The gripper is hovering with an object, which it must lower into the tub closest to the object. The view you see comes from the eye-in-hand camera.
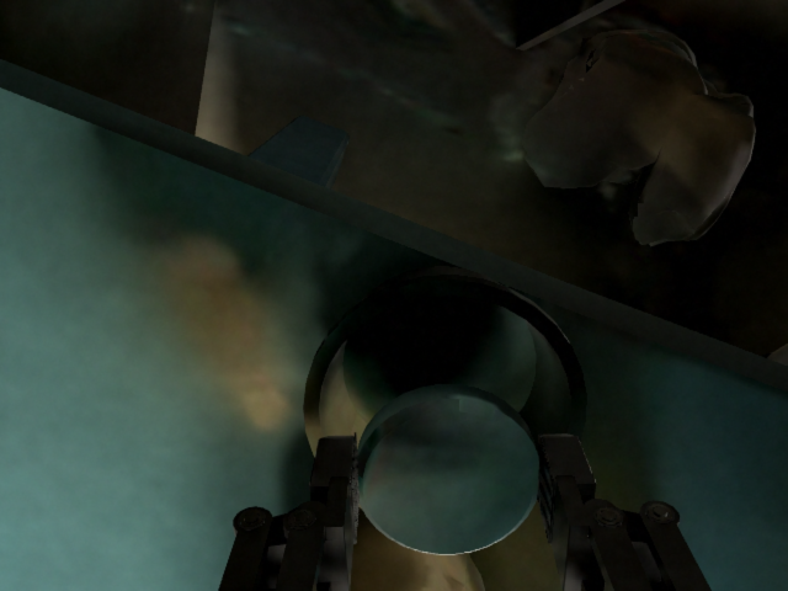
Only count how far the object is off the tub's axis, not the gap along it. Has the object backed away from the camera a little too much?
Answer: Yes
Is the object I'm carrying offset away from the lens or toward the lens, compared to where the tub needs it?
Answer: It's offset away from the lens.
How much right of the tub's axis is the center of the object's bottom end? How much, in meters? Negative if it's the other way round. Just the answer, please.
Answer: -0.0011
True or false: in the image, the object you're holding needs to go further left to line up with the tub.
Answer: False
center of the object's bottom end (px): (445, 458)
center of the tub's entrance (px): (445, 414)
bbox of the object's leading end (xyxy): [358, 381, 532, 528]
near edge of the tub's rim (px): (432, 296)
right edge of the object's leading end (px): (532, 449)
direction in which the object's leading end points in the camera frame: [0.01, -0.37, 0.93]
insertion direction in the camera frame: [0.01, -0.34, 0.94]
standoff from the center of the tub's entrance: 0.0082 m
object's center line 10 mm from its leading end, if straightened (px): (448, 482)
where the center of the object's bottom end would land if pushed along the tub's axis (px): (443, 440)
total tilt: 2°
